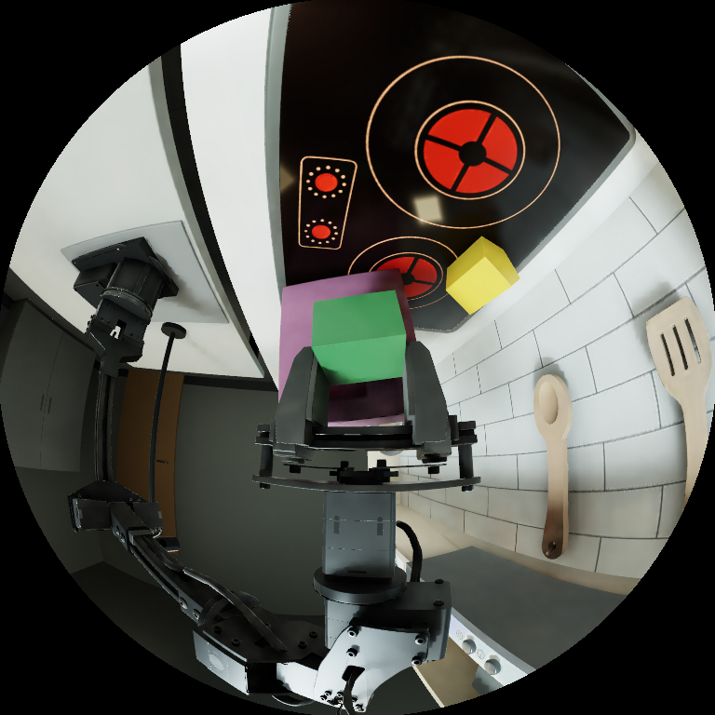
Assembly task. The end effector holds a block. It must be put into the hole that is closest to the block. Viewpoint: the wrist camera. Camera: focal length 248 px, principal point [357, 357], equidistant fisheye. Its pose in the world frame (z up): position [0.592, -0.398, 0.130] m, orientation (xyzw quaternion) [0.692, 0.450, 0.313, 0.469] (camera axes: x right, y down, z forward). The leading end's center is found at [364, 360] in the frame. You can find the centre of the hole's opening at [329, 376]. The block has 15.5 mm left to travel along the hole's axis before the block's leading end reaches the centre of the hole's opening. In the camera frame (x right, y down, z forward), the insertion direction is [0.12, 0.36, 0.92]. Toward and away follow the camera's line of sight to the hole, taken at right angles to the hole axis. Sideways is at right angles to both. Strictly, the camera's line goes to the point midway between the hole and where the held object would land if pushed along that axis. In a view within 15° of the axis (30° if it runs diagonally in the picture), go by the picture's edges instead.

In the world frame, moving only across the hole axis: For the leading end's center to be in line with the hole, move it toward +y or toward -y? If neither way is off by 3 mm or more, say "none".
-y

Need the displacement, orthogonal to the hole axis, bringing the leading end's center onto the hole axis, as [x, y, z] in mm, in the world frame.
[-6.6, -22.0, 3.5]

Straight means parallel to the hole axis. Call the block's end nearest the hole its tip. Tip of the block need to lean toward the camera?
No

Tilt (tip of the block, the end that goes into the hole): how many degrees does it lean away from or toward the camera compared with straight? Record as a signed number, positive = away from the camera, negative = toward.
-10°

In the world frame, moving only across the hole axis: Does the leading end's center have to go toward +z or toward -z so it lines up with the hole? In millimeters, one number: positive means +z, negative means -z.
3.5

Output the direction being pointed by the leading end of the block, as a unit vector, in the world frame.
[0.94, -0.27, 0.18]

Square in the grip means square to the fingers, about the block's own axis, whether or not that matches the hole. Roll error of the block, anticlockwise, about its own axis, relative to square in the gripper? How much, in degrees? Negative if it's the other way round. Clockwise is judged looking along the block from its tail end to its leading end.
6

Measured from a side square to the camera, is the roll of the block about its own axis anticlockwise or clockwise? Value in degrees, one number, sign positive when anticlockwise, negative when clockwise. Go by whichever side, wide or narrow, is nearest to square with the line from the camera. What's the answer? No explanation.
-4
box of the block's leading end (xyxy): [330, 336, 403, 386]
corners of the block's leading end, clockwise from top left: [330, 345], [395, 336], [403, 376], [331, 386]
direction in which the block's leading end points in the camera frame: [0.13, 0.52, 0.84]
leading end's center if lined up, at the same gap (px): [323, 368]
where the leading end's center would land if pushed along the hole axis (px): [367, 369]
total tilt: 10°
